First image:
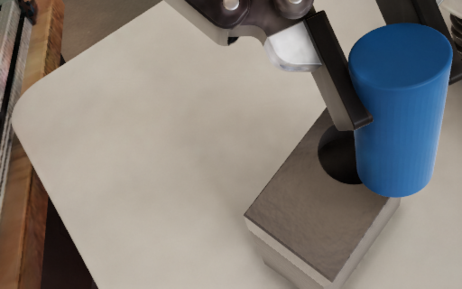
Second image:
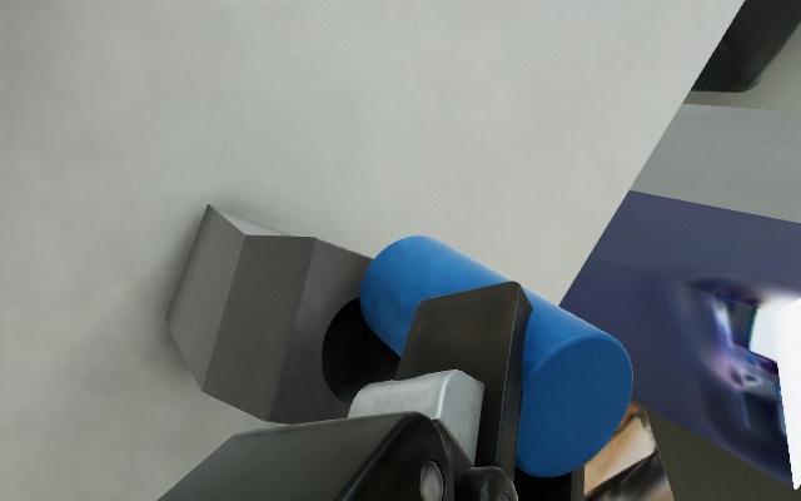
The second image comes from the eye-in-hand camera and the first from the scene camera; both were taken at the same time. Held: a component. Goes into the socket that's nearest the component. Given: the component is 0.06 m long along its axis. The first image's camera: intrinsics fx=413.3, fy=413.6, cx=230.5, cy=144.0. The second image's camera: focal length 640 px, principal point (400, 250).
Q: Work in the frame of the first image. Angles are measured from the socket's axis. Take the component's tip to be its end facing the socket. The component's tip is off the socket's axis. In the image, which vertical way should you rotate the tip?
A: Up
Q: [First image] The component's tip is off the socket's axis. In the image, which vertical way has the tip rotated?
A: Down
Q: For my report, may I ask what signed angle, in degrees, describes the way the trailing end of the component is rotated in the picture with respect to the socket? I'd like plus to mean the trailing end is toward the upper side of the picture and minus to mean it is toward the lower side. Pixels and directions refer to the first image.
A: +16.2°
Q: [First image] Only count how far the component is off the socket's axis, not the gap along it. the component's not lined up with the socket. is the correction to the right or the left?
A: to the left
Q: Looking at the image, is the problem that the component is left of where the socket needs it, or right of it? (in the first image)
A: It's right of it.
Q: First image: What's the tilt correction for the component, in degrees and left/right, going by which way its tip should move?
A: 10.1° left
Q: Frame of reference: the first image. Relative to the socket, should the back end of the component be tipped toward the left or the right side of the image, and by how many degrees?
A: Toward the right side, 10.1 degrees
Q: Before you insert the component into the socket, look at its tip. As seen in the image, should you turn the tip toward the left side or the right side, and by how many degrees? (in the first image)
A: The left side, 10.1 degrees
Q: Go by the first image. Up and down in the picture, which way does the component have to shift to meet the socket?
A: Up
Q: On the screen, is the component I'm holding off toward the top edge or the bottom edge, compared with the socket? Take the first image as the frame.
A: bottom
